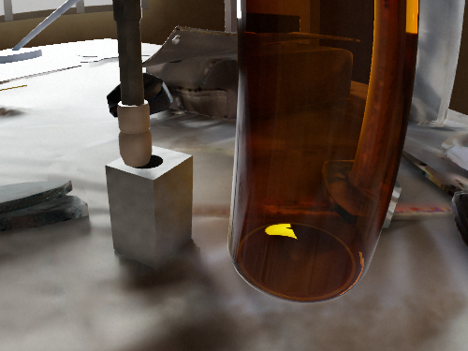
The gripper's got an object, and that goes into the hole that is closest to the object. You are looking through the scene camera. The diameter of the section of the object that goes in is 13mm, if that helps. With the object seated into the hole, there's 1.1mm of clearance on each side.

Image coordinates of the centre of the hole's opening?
(145,161)
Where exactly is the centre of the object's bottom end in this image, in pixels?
(136,164)
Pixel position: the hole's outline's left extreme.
(127,162)
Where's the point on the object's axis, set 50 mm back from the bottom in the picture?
(129,39)
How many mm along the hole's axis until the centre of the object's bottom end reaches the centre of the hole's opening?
1.7 mm
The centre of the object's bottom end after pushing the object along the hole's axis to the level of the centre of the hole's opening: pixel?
(136,168)
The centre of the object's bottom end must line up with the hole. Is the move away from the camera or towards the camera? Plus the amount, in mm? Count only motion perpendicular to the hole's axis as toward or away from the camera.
away, 6.4 mm
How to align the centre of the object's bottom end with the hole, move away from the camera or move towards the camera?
away
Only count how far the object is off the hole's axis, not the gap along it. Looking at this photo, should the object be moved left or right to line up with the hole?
It should be moved right.
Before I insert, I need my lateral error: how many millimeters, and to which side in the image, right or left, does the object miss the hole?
3.7 mm, left
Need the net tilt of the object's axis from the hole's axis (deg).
1°
